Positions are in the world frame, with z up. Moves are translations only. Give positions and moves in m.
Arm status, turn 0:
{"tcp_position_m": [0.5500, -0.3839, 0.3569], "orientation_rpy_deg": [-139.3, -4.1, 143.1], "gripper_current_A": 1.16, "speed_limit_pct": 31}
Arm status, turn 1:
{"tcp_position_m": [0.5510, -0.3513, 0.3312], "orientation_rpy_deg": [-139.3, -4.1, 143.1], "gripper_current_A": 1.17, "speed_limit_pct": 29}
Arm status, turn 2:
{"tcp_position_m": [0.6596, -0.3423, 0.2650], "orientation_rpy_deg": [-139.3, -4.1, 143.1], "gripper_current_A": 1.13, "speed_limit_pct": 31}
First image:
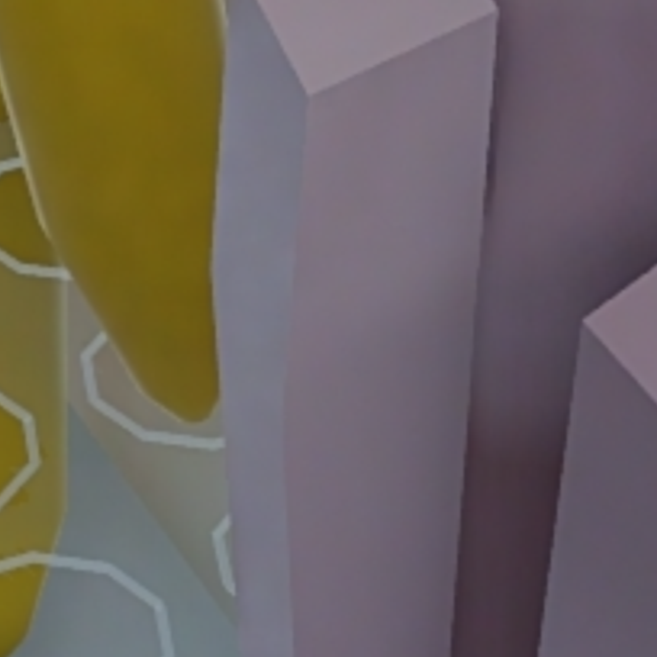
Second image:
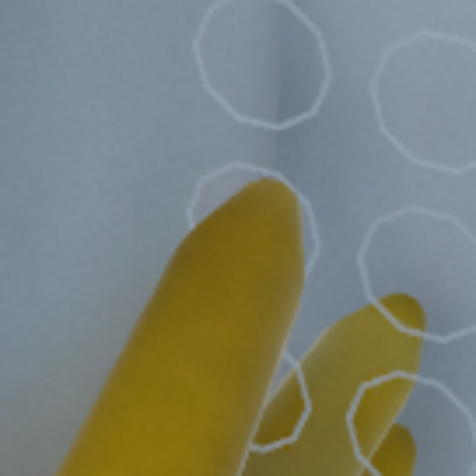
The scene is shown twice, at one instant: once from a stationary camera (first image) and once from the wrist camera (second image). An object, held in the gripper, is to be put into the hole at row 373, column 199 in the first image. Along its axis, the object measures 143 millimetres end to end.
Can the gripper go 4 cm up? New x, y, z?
[0.6596, -0.3423, 0.3050]

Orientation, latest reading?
[-139.3, -4.1, 143.1]

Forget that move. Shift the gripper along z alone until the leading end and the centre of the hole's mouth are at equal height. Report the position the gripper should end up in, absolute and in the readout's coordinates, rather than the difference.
[0.6596, -0.3423, 0.2623]
